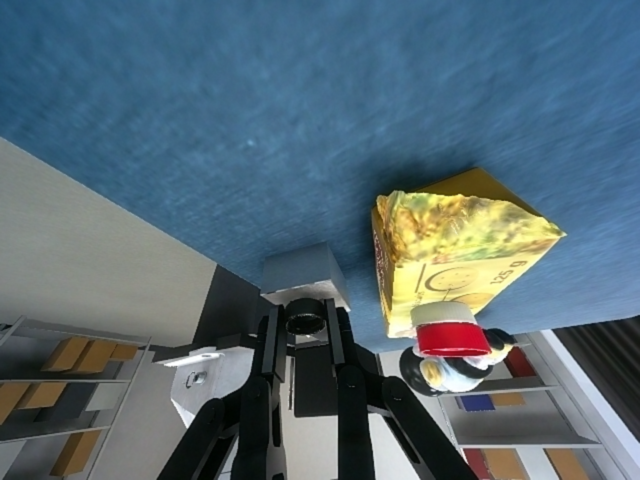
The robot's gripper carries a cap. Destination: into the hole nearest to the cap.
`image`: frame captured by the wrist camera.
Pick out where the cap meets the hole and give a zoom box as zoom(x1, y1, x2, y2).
zoom(260, 250, 360, 350)
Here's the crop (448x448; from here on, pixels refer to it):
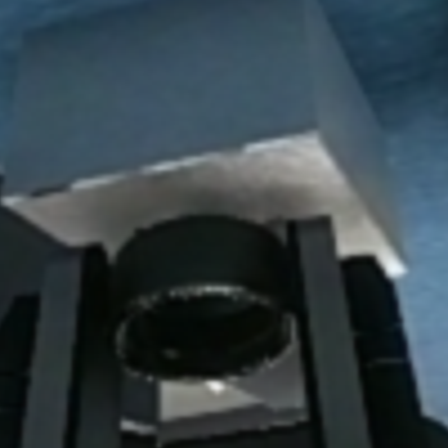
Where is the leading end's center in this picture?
(201, 261)
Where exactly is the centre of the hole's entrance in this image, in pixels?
(214, 243)
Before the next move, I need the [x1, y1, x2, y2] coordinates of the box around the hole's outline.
[126, 208, 300, 272]
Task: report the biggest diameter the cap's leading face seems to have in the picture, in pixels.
179 px
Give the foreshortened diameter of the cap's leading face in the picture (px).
97 px
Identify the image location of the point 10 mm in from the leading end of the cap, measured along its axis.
(203, 326)
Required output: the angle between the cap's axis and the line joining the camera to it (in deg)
59°
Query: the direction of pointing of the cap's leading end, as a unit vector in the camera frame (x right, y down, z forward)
[-0.08, -0.63, 0.77]
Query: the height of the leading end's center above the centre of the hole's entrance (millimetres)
5.8 mm
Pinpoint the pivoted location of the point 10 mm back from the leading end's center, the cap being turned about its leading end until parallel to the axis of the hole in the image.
(203, 331)
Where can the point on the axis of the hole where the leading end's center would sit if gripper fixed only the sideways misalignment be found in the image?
(215, 279)
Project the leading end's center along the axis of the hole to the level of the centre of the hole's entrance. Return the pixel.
(200, 223)
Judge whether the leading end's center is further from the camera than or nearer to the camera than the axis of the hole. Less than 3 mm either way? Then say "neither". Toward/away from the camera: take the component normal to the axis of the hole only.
nearer
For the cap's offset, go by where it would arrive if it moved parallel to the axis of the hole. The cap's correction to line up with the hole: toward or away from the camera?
Away
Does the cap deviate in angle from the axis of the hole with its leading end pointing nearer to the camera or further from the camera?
further
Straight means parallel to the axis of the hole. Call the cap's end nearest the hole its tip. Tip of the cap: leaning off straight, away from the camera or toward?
Away
